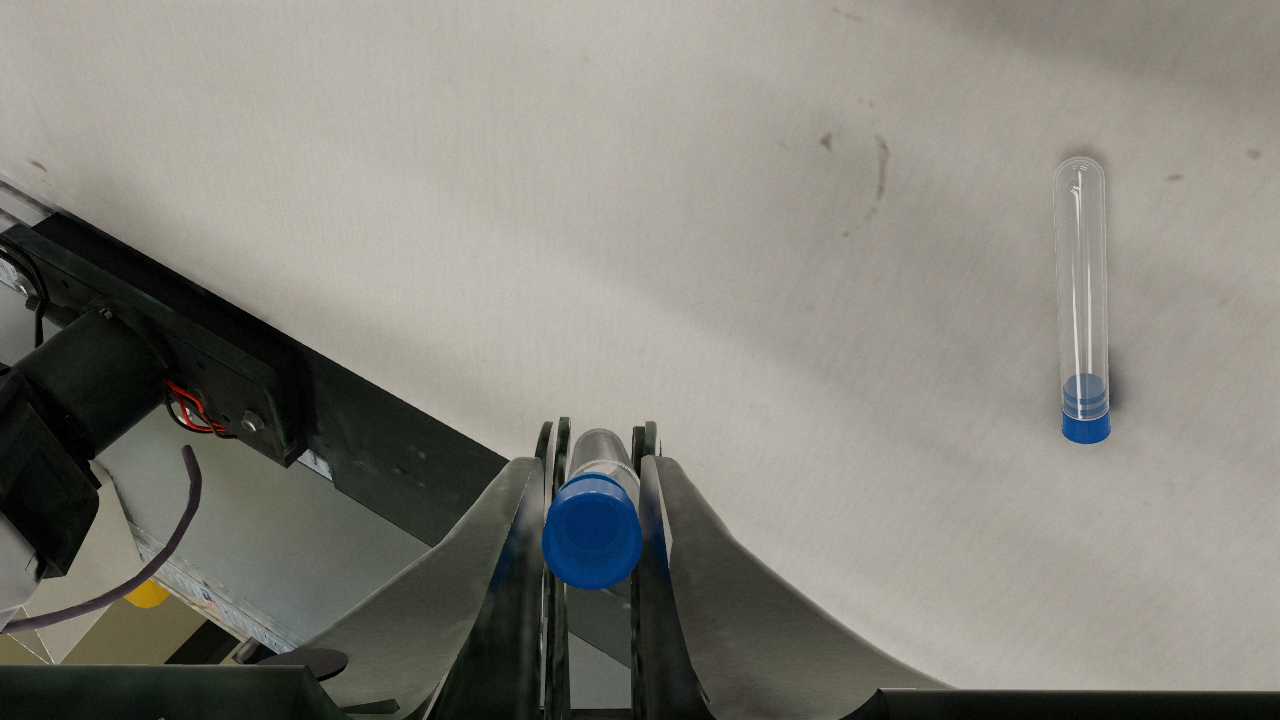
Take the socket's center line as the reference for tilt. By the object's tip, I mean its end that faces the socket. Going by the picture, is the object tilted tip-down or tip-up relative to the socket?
tip-up
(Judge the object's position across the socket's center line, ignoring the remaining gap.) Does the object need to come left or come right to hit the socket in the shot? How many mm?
Right, 1.8 mm
